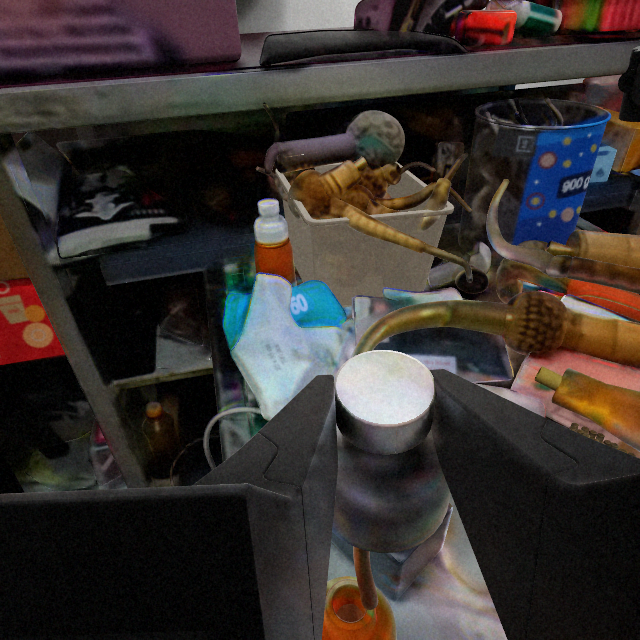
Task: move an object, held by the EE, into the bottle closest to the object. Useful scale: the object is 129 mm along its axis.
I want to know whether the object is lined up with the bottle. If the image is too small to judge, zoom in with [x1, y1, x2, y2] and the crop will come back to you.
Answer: [320, 510, 450, 640]
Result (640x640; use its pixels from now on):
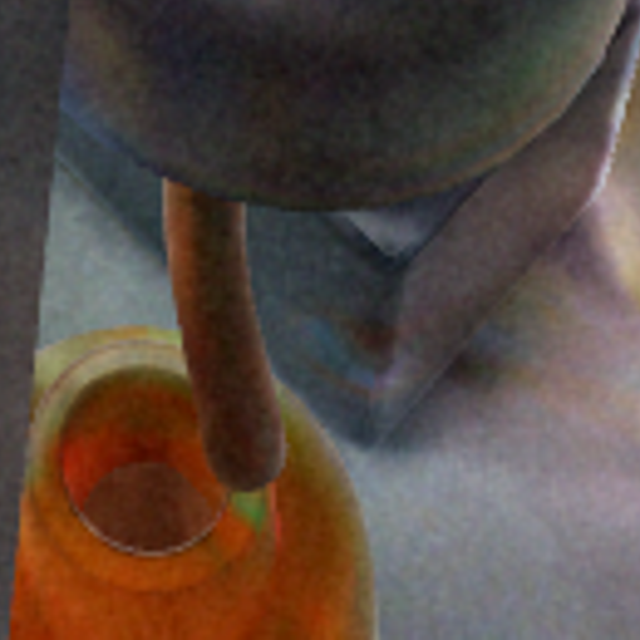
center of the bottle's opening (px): [146, 457]
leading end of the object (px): [243, 449]
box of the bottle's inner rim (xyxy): [62, 370, 231, 551]
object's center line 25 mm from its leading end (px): [248, 321]
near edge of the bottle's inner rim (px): [143, 552]
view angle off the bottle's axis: 23 deg
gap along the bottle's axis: 13 mm
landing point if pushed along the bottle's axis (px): [240, 522]
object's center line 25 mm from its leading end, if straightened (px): [251, 294]
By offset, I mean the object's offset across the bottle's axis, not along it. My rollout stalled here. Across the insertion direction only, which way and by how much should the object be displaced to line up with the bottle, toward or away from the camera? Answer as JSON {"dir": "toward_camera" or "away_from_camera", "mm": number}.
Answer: {"dir": "away_from_camera", "mm": 4}
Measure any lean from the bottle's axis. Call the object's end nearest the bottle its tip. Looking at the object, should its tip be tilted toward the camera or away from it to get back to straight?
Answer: toward
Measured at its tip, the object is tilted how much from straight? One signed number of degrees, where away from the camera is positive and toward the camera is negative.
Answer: +5°
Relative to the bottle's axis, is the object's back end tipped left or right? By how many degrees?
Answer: 0 deg
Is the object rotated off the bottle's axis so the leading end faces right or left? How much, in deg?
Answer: 0 deg
